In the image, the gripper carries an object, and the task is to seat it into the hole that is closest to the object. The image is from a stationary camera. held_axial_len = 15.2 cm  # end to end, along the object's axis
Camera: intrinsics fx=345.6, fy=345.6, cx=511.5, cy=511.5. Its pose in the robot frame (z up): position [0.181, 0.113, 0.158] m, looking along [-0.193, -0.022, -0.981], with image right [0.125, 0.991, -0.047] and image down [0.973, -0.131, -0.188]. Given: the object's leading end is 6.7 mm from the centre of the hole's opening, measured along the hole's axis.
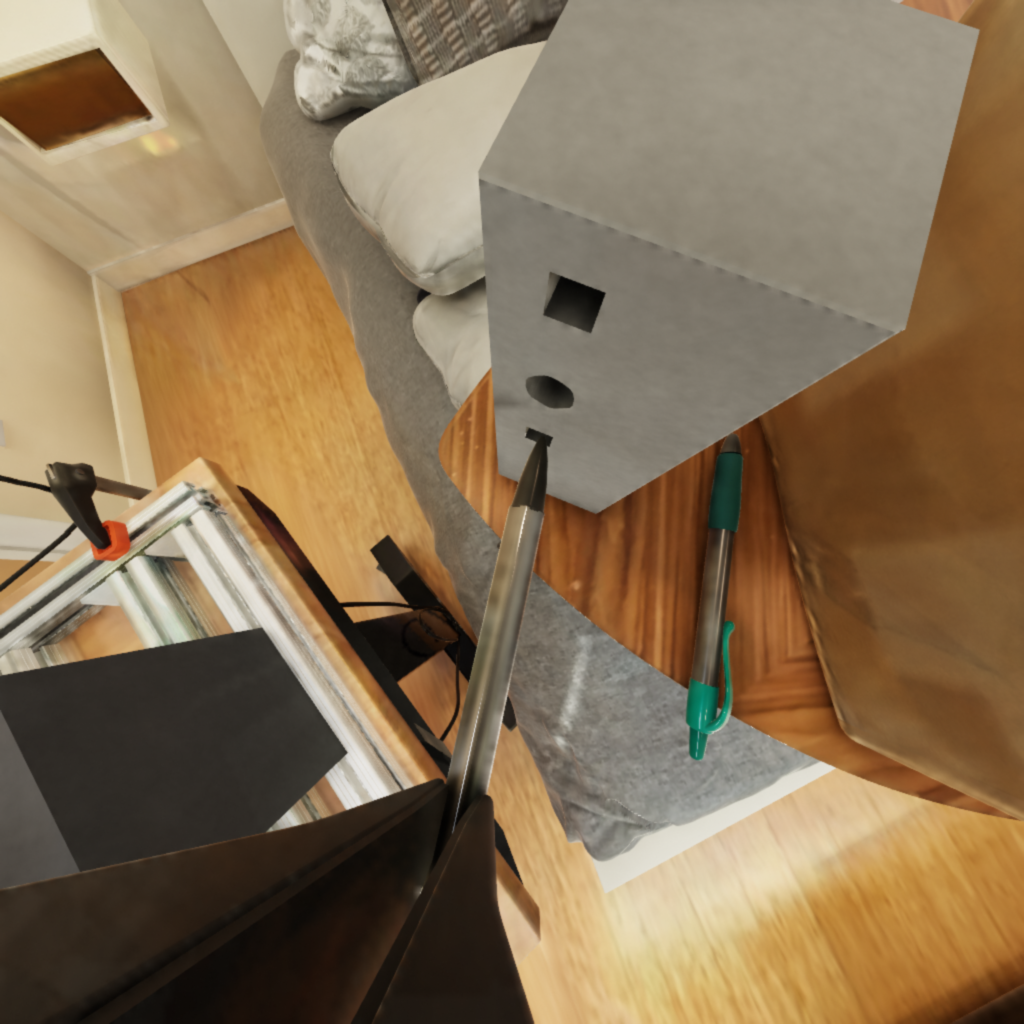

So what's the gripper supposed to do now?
Tilt the object's back end 10° left and 3° away from the camera, pivoting on its leading end. Move the object 2.6 mm left and 8.2 mm toward the camera. Then slide it straight in.
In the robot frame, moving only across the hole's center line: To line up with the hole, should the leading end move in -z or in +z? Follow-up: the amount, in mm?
8.4 mm +z
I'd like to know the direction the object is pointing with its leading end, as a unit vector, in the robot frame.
[-0.94, 0.34, -0.03]
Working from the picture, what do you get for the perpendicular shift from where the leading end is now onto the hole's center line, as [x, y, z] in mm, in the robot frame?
[-0.7, -1.3, 8.4]
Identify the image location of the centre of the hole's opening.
[549, 393]
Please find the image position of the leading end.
[542, 437]
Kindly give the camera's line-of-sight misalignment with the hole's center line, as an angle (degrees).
61
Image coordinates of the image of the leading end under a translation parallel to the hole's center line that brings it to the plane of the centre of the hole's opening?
[553, 413]
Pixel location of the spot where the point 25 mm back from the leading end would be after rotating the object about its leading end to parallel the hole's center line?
[502, 532]
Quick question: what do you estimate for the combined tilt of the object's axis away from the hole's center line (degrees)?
10
